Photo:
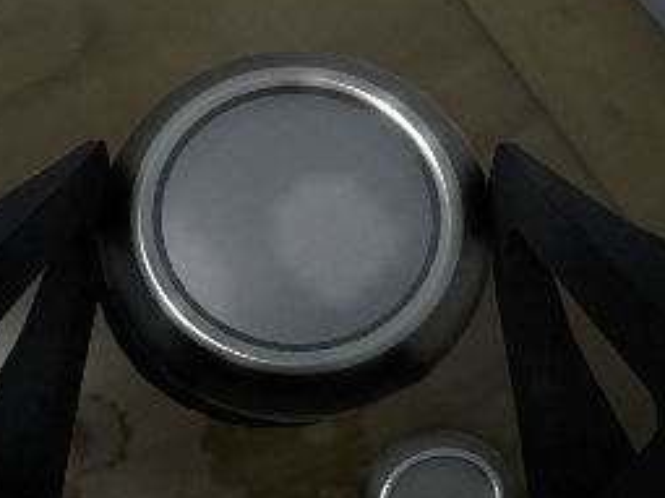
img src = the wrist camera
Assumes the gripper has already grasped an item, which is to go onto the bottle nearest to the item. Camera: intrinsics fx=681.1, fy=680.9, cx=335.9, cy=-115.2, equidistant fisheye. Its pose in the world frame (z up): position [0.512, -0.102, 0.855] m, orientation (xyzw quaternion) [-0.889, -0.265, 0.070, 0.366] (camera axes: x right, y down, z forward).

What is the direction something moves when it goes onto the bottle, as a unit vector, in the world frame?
[0.00, 0.00, -1.00]

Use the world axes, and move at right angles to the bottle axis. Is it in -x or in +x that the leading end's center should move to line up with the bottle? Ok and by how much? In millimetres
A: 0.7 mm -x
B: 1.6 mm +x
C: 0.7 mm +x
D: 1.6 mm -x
D

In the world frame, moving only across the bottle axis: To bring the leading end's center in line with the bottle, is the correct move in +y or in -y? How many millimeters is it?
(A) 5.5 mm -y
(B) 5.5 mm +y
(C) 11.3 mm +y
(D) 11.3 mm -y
A

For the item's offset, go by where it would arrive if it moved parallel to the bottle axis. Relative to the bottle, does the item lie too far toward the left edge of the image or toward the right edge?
It lies too far toward the right edge.

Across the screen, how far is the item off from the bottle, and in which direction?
4.2 mm to the right

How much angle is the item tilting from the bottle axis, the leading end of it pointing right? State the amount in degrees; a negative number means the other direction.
1

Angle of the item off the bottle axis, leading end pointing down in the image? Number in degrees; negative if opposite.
0

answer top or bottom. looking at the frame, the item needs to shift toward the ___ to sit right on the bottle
bottom

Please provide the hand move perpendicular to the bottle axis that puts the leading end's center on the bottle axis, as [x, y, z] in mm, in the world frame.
[-1.6, -5.5, 0.0]
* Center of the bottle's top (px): (270, 253)
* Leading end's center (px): (296, 231)
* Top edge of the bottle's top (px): (277, 94)
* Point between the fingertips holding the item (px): (298, 177)
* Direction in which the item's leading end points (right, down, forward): [-0.05, 0.69, 0.72]

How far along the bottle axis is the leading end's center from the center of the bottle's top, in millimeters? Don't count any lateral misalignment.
Hard to tell from nearly end-on: probably 0 to 7 mm. A side view would help.
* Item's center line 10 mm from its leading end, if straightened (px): (298, 216)
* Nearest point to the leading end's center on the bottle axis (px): (269, 252)
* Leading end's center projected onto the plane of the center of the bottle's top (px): (296, 233)
